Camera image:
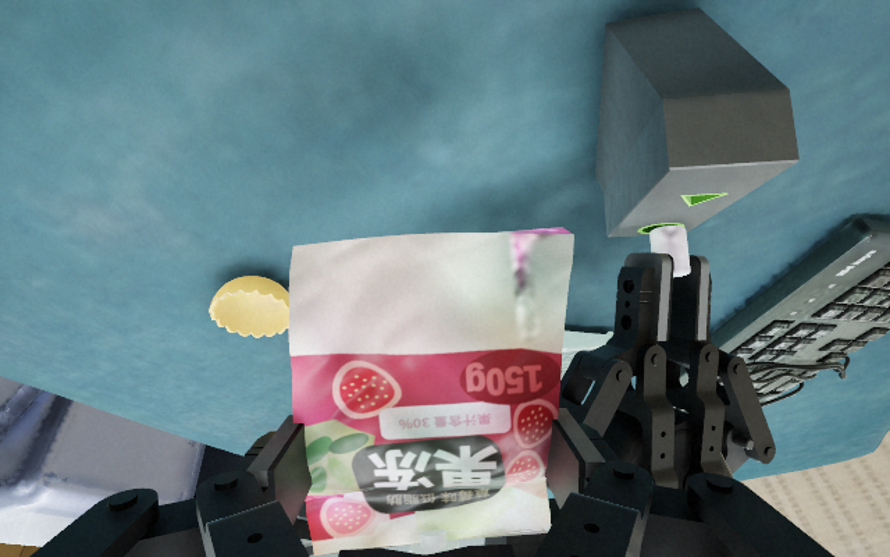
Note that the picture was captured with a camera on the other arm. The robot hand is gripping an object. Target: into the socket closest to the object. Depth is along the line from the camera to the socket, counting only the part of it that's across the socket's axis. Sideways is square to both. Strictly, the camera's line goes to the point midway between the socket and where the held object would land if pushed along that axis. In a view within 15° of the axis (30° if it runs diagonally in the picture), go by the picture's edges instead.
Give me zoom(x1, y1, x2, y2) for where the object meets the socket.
zoom(610, 140, 750, 280)
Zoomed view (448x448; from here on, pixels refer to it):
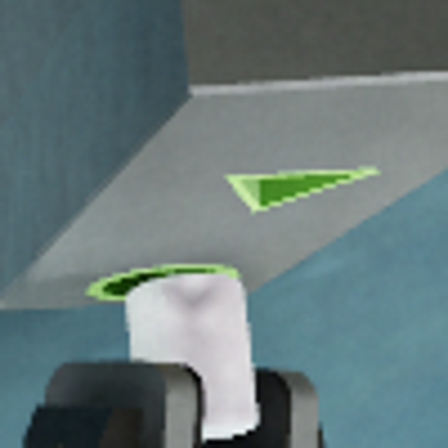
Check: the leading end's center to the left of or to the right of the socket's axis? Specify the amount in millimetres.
3 mm right
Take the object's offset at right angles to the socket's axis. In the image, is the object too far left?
No
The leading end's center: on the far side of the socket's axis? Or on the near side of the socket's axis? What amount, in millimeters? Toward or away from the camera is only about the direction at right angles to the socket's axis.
Hard to tell from this view: somewhere between 5 mm to the near side and 7 mm to the far side. I'd look again from closer, or from another side.
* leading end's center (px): (182, 285)
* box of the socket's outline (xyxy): [102, 268, 222, 297]
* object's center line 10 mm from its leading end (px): (190, 354)
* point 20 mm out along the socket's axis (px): (173, 420)
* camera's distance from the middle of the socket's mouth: 23.5 cm
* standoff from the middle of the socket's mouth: 1 mm
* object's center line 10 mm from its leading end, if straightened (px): (189, 355)
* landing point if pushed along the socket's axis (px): (182, 276)
